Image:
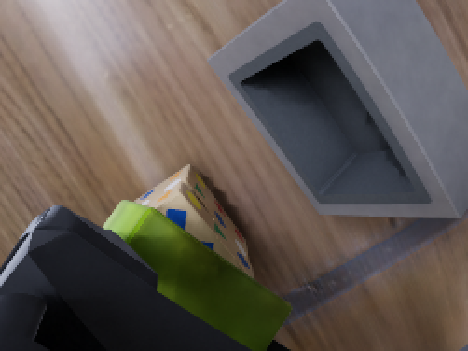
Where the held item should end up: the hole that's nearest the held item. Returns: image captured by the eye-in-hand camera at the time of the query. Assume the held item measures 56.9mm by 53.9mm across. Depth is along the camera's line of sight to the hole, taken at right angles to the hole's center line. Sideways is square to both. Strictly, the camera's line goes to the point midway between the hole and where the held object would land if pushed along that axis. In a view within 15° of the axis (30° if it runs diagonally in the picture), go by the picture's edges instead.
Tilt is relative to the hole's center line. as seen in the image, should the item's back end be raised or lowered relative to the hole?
it should be raised.

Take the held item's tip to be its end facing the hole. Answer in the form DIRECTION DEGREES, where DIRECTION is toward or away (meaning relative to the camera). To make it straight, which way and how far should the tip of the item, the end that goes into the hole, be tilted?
away 7

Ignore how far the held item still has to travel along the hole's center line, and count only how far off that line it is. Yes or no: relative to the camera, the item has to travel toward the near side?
Yes

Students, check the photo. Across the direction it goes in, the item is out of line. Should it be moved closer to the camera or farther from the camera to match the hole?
Closer

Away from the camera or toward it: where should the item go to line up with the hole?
Toward it
